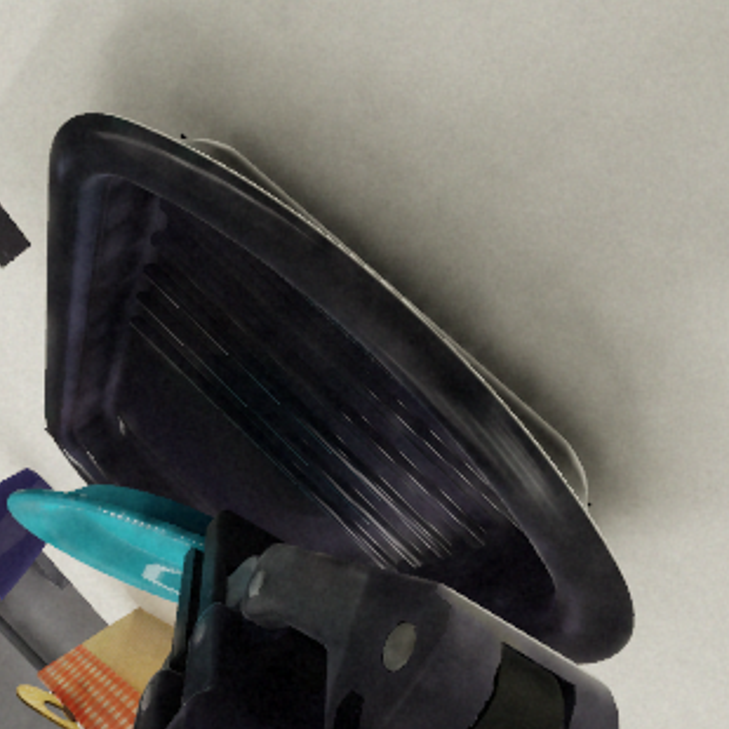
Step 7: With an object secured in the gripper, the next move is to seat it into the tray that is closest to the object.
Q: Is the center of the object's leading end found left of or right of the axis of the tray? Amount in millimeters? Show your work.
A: Leading end at (177, 533), tray at (208, 495)
Gap along the axis ≈ 14.7 mm
Pushed straight in, it lands at (209, 498)
Its miss has a component of 2.6 px right
Scale that way ≈ 3.21 px/mm
Offset = 2.6 / 3.21 = 0.8 mm
Final answer: 0.8 mm right
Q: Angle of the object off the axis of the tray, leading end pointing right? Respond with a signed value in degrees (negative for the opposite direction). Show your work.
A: Leading end at (177, 533)
10 mm back along its center line: (164, 565)
If it were straight, that would be at (154, 558)
The difference has a component of 12.5 px right
At about 3.39 px/mm, that's 12.5 / 3.39 = 3.7 mm
Its tail end leans asin(3.7 / 10) = 22° that way, so its leading end points left
Final answer: -22
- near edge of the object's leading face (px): (199, 508)
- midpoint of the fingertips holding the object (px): (236, 548)
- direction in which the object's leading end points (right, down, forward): [0.32, -0.79, 0.52]
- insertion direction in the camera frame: [0.64, -0.59, 0.49]
